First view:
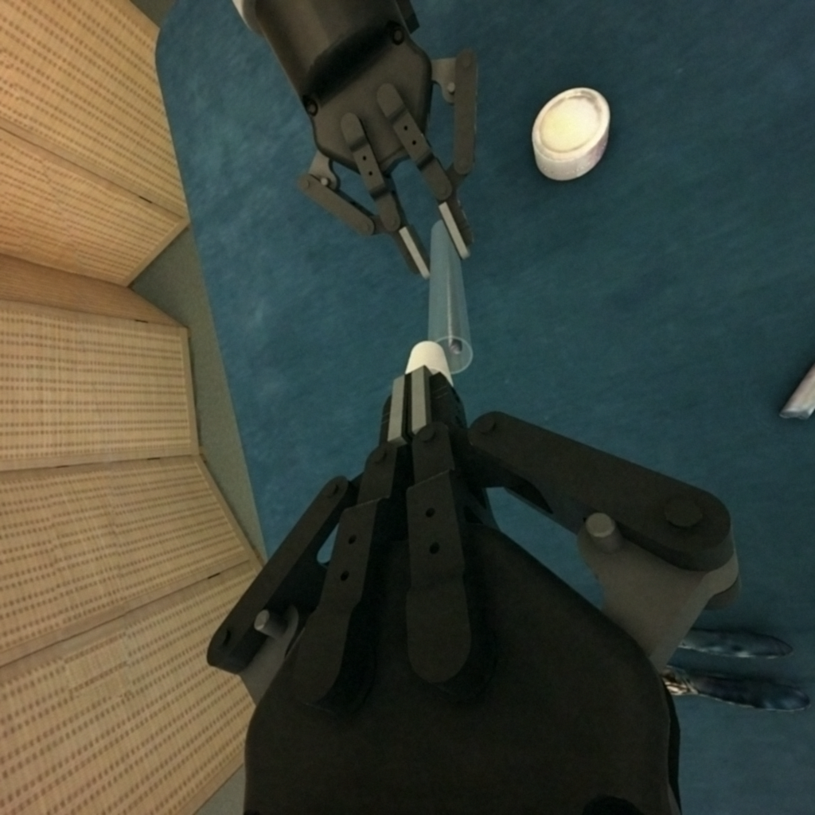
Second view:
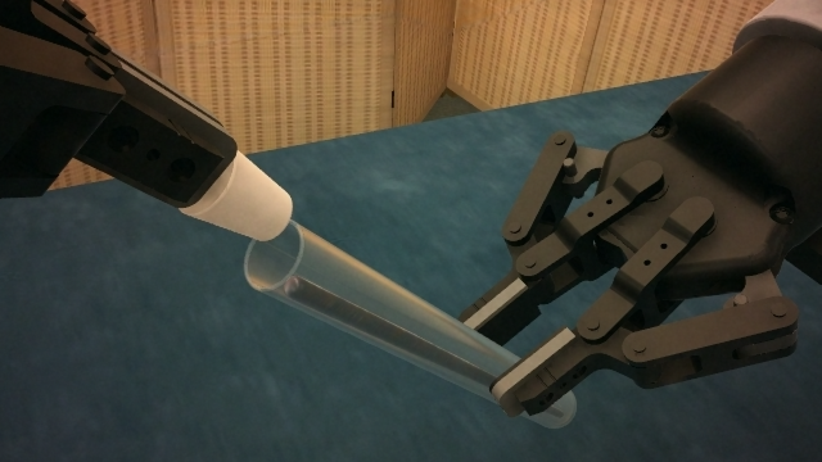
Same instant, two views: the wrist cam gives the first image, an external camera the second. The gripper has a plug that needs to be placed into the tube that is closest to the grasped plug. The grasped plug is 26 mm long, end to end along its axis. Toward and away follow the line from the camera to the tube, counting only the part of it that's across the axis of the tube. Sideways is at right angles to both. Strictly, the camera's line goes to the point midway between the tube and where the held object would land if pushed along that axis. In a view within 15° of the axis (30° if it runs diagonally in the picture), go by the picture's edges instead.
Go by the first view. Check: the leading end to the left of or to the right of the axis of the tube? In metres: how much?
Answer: left, 0.0104 m
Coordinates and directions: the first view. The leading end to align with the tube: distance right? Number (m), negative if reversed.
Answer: +0.0104
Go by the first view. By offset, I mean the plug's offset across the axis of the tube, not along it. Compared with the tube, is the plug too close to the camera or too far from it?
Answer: Too close
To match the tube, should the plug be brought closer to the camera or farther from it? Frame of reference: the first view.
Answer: Farther
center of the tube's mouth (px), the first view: (450, 356)
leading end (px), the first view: (427, 354)
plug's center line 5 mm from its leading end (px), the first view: (427, 360)
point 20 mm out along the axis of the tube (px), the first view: (451, 381)
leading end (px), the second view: (272, 216)
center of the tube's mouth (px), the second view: (272, 253)
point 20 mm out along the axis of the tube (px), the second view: (219, 224)
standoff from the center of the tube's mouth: 0.0017 m
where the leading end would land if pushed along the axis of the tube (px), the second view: (276, 218)
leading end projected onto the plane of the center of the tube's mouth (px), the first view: (427, 353)
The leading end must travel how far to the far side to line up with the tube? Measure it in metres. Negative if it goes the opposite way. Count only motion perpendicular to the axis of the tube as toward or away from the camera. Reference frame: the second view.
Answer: -0.0059
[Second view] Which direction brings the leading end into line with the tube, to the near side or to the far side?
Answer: near side
